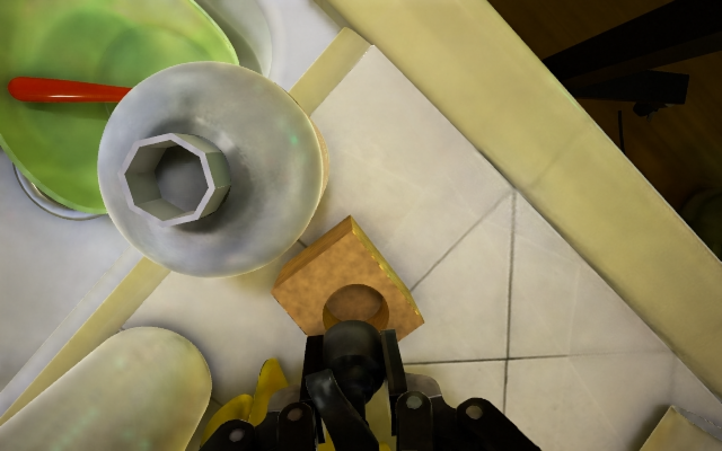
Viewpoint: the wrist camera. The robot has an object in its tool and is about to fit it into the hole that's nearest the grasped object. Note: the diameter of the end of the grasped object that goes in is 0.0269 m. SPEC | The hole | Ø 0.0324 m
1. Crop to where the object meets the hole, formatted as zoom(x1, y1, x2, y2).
zoom(210, 191, 470, 451)
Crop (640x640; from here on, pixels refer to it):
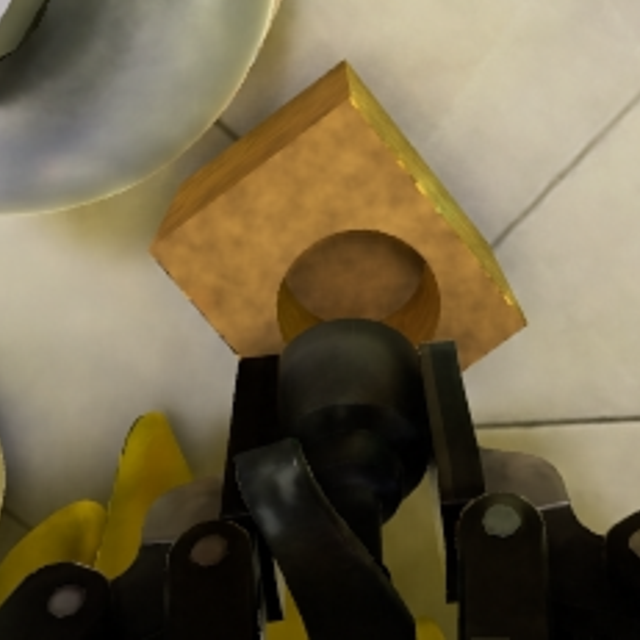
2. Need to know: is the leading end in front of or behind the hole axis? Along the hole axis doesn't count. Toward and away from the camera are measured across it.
Behind
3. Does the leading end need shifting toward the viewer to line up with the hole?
Yes
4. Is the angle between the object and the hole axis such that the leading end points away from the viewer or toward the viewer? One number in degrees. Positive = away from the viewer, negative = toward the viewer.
-16
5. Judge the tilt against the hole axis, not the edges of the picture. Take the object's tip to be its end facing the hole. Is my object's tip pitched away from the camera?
No.
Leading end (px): [348, 374]
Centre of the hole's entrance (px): [359, 308]
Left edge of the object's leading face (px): [273, 380]
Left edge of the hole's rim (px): [276, 315]
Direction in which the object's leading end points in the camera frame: [-0.06, -0.44, 0.89]
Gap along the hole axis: 17 mm
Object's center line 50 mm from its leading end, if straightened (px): [357, 540]
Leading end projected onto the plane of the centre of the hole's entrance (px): [345, 336]
